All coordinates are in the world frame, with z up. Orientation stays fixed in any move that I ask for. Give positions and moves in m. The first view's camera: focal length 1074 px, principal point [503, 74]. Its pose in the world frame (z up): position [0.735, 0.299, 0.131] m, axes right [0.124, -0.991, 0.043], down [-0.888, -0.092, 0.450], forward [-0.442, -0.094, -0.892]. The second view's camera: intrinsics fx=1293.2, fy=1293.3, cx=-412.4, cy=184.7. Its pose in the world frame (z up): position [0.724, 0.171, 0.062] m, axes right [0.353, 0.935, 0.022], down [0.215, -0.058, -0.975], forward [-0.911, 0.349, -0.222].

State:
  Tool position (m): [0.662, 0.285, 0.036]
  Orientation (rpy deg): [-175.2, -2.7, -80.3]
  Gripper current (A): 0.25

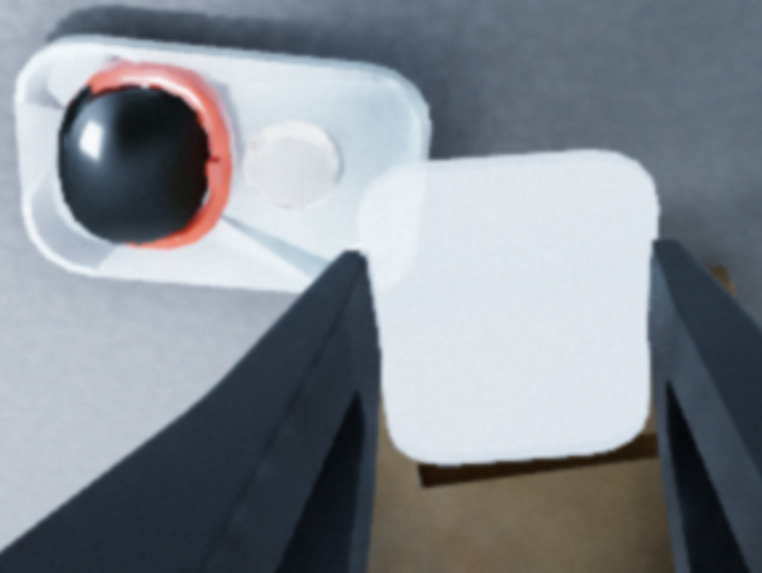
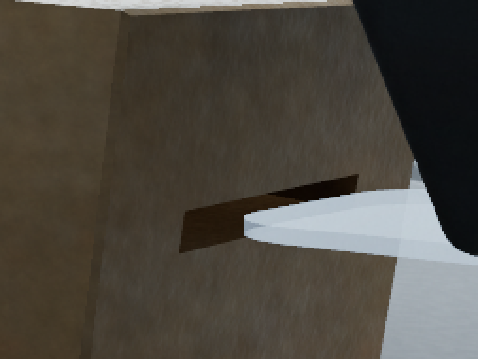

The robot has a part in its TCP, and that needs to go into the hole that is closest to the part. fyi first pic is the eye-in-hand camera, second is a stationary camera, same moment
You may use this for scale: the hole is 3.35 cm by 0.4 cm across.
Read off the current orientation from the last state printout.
[-175.2, -2.7, -80.3]
